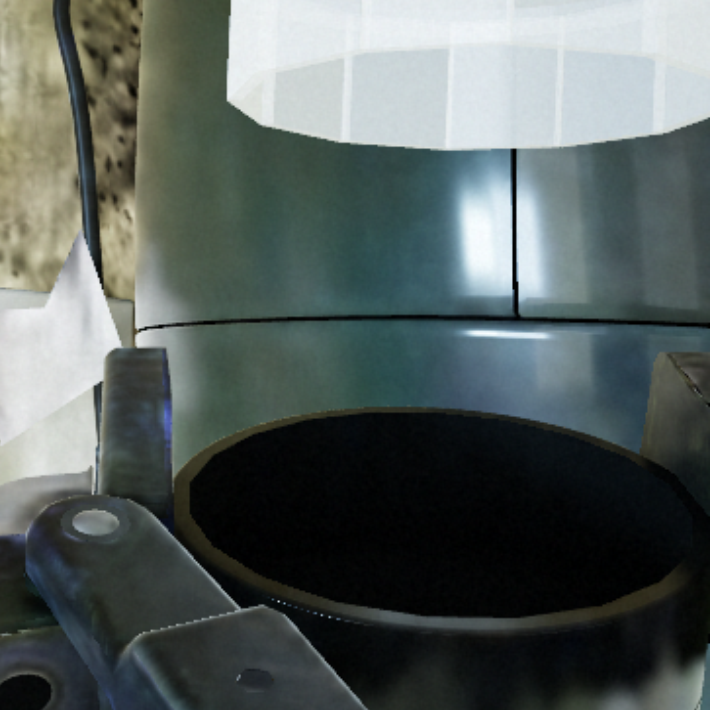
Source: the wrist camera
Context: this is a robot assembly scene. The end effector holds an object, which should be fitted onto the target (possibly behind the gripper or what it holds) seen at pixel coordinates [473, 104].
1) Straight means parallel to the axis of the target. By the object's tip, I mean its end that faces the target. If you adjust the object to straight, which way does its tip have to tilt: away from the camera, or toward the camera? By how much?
Away from the camera, 21 degrees
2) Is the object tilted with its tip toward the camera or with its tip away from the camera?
It's tilted 21° with its tip toward the camera.
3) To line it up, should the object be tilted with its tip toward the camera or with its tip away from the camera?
Tilt it 21° with its tip away from the camera.
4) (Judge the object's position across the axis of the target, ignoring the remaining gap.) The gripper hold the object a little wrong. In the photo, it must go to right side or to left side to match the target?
Right side
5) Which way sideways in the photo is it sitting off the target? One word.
left
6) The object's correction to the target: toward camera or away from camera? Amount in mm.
Toward camera, 6 mm.
